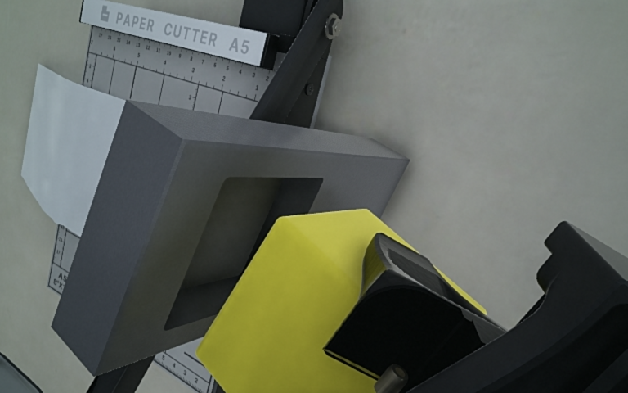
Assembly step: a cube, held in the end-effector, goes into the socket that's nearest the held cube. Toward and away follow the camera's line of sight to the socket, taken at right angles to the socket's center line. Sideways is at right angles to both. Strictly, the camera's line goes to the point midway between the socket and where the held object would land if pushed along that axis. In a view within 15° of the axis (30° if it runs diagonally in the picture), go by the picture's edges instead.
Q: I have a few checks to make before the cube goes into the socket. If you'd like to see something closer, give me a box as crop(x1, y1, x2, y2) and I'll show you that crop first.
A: crop(130, 53, 470, 393)
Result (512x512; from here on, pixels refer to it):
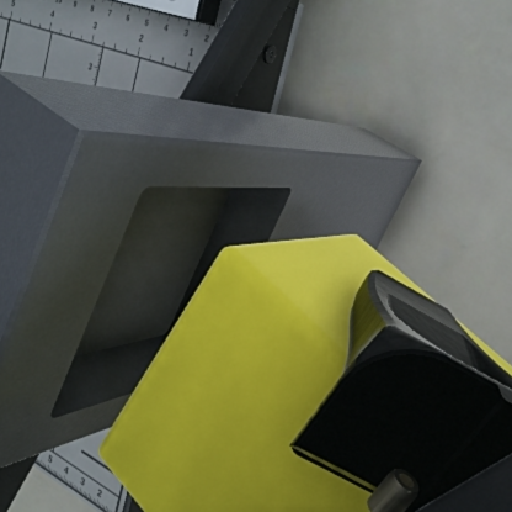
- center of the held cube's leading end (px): (234, 332)
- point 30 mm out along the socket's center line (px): (268, 361)
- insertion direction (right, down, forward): [-0.75, -0.49, 0.45]
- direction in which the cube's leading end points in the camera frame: [-0.69, -0.61, 0.40]
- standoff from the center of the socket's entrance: 0.0181 m
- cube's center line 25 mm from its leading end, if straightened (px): (312, 392)
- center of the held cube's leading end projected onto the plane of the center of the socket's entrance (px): (183, 292)

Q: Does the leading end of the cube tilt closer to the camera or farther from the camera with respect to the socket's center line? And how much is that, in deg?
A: closer, 4°

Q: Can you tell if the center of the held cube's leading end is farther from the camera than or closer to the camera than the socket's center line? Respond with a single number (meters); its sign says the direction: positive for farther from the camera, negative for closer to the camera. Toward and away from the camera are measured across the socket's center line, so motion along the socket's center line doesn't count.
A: 0.0004

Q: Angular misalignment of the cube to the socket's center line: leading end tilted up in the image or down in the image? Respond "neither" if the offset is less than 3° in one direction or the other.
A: up

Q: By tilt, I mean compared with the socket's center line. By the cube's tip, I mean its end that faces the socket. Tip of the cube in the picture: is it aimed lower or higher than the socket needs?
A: higher

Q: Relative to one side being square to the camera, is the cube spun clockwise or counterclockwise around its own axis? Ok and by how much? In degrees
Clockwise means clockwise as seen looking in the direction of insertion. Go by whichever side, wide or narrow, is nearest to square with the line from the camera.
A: counterclockwise, 30°
